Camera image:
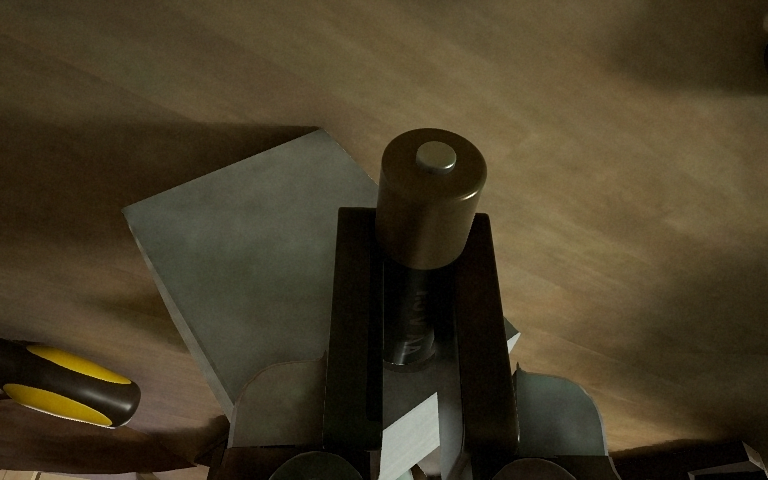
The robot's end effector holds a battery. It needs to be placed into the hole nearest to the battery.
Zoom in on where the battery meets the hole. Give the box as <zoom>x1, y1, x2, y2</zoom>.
<zoom>240, 160, 560, 480</zoom>
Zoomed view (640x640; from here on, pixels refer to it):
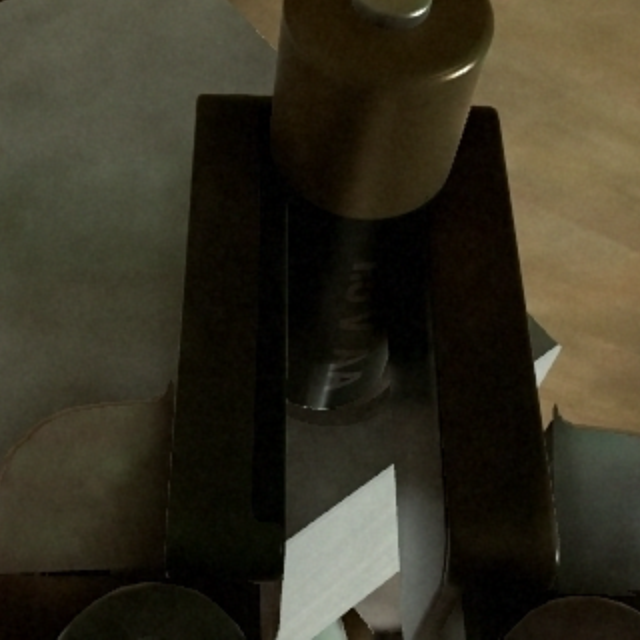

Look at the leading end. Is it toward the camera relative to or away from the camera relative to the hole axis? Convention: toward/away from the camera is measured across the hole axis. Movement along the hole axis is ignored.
Toward

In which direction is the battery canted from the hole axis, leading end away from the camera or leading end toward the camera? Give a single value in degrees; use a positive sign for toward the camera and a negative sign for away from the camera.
-1
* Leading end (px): (316, 349)
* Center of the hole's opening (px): (327, 339)
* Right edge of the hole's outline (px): (402, 356)
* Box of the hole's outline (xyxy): [251, 274, 403, 409]
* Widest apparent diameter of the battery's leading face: 139 px
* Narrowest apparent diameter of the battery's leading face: 123 px
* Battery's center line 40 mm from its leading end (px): (371, 92)
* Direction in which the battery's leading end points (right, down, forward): [-0.08, 0.61, 0.79]
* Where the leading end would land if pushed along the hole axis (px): (316, 352)
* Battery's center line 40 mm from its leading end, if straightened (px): (371, 87)
